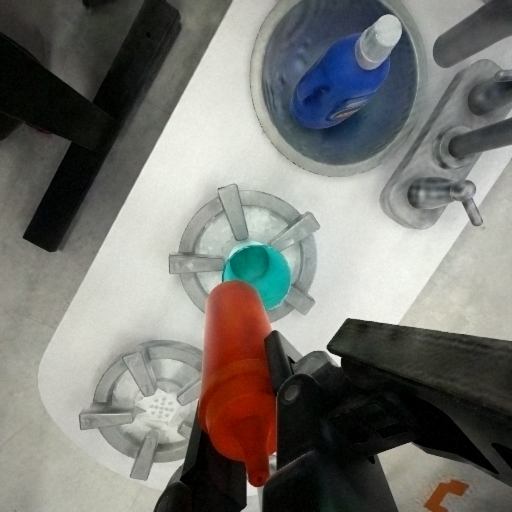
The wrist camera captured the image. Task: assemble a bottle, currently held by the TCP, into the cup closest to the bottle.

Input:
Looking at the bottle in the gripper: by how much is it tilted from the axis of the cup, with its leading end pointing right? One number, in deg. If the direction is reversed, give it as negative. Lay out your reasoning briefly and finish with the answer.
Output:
Leading end at [233, 305]
50 mm back along its center line: [238, 349]
If it were straight, that would be at [236, 343]
The difference has a component of 1.0 px right
At about 2.15 px/mm, that's 1.0 / 2.15 = 0.5 mm
Its rear end leans asin(0.5 / 50) = 1° that way, so its leading end points left
Final answer: -1
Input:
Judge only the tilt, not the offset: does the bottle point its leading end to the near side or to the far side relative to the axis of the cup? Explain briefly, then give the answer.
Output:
If it were straight, the bottle would be seen about 20° from end-on
It's seen about 24° from end-on
Its rear end leans 24 - 20 = 4° to the far side, so its leading end points to the near side
Final answer: near side
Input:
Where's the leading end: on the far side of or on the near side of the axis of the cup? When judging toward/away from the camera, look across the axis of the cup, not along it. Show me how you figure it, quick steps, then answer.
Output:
Leading end at [233, 305], cup at [257, 279]
Gap along the axis ≈ 14.2 mm
Pushed straight in, it lands at [233, 298]
Its miss has a component of 13.3 px to the far side
Scale that way ≈ 1.39 px/mm
Offset = 13.3 / 1.39 = 9.6 mm
Final answer: far side
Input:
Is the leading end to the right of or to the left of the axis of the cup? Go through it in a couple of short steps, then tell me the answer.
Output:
Leading end at [233, 305], cup at [257, 279]
Gap along the axis ≈ 14.2 mm
Pushed straight in, it lands at [233, 298]
Its miss has a component of 27.4 px left
Scale that way ≈ 1.45 px/mm
Offset = 27.4 / 1.45 = 18.9 mm
Final answer: left
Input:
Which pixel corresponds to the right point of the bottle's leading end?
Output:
[260, 299]
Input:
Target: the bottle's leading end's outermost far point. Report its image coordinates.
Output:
[239, 330]
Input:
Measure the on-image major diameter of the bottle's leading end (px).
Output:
56
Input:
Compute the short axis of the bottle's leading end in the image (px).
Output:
51
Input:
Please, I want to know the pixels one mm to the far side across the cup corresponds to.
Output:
1.4
